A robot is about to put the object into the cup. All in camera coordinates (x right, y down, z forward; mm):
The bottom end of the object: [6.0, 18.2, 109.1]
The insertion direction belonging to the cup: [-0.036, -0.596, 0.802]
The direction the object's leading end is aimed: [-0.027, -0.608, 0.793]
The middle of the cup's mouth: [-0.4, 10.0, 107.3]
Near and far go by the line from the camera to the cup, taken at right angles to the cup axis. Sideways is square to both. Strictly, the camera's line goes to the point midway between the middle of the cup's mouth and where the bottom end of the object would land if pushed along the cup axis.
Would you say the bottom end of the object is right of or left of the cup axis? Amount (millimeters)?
Right, 5.7 mm
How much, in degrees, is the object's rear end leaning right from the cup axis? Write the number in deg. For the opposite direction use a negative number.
-1
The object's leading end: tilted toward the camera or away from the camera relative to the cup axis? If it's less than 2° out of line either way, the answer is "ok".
ok
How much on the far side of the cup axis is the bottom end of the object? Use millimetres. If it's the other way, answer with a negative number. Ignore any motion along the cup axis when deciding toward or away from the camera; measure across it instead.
8.1
